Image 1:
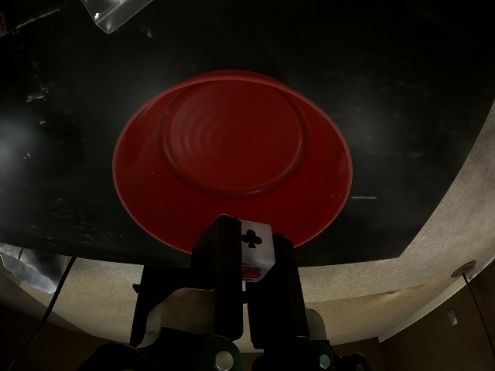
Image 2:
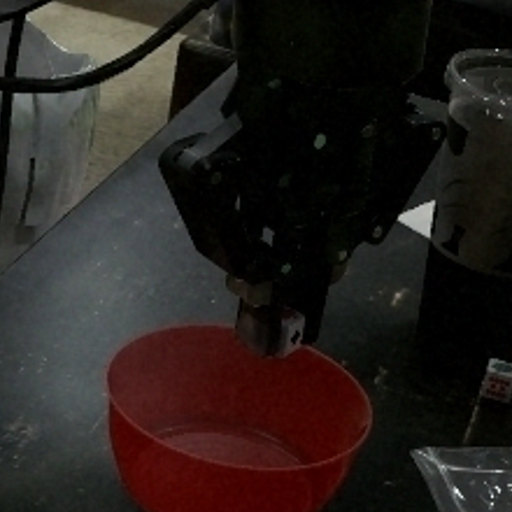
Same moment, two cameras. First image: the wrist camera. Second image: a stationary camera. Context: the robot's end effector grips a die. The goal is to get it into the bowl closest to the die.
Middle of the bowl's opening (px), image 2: [239, 391]
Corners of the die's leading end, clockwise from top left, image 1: [227, 215], [271, 223], [257, 247], [217, 241]
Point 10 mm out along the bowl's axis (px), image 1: [230, 214]
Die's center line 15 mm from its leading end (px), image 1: [244, 269]
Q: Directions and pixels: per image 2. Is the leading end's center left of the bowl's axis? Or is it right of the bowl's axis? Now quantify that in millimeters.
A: Right, 11.7 mm
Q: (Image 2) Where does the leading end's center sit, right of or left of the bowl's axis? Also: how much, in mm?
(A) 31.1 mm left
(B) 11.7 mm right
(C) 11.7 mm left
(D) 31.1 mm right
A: B
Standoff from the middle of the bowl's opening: 30.3 mm
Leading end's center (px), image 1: [243, 233]
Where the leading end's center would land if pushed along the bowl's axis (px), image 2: [263, 405]
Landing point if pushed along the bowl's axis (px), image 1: [242, 177]
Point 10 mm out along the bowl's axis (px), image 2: [243, 371]
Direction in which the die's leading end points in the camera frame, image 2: [-0.17, 0.87, 0.47]
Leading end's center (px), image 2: [276, 345]
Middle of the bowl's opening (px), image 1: [230, 198]
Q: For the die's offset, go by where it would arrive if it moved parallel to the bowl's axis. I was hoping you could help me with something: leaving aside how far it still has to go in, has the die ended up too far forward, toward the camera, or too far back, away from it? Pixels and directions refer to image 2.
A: forward
